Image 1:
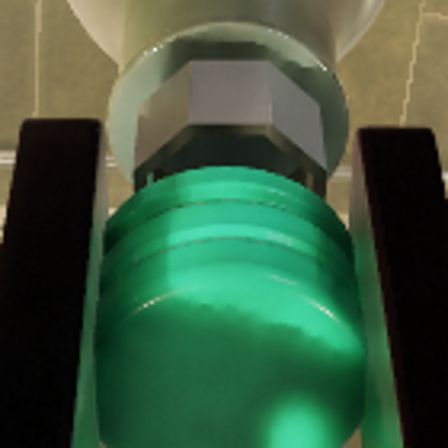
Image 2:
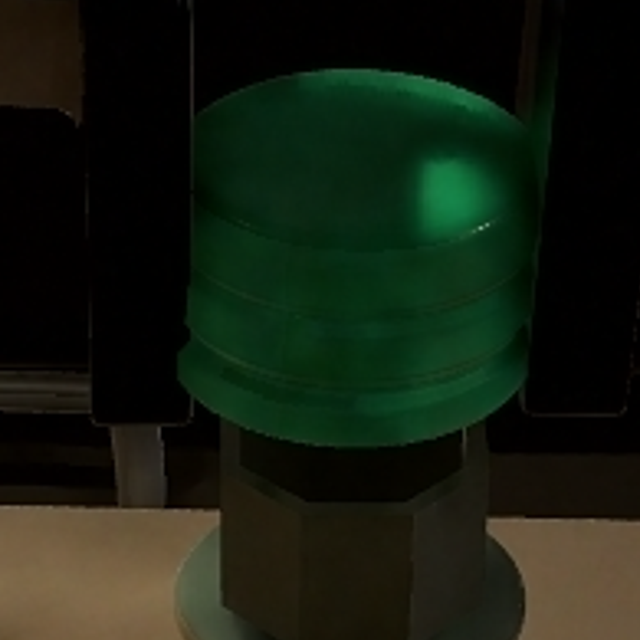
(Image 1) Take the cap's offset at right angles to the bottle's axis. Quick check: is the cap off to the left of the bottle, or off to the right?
It's off to the left.
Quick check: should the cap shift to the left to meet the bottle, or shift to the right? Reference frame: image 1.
It should shift to the right.
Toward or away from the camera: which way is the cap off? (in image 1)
Away from the camera
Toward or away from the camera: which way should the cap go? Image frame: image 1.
Toward the camera
